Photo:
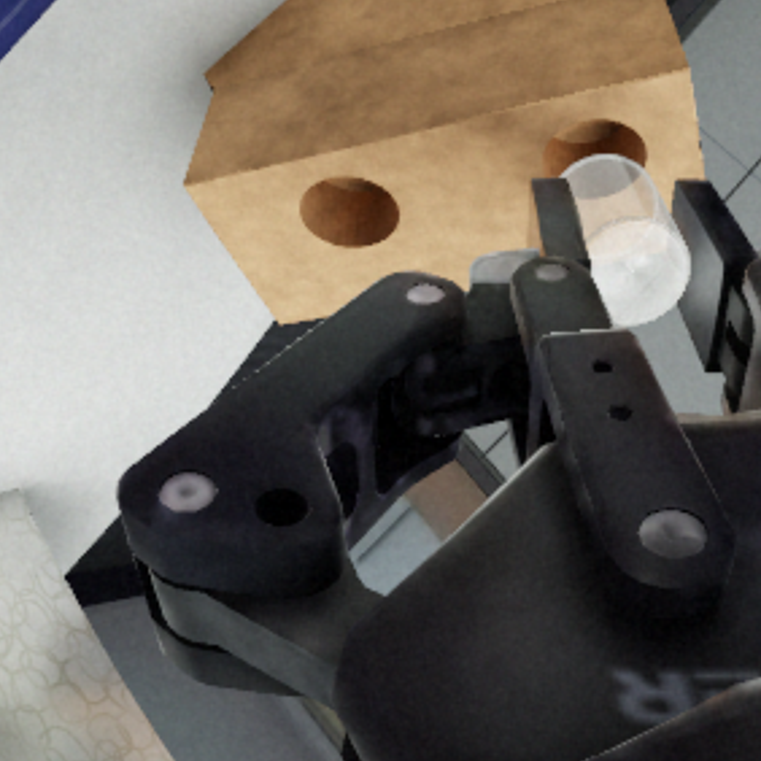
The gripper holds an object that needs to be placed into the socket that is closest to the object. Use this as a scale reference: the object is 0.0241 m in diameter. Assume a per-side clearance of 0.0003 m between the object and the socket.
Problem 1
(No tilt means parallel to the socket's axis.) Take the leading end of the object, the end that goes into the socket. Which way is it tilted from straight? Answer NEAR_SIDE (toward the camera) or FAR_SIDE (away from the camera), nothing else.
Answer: FAR_SIDE
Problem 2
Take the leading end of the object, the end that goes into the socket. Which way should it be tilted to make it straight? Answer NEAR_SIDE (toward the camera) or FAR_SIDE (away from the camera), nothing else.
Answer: NEAR_SIDE
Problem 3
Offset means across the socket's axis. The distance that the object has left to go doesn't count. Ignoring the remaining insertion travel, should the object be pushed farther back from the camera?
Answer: Yes.
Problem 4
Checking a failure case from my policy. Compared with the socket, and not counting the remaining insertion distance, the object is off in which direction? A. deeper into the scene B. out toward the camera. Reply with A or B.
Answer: B
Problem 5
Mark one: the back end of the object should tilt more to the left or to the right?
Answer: left
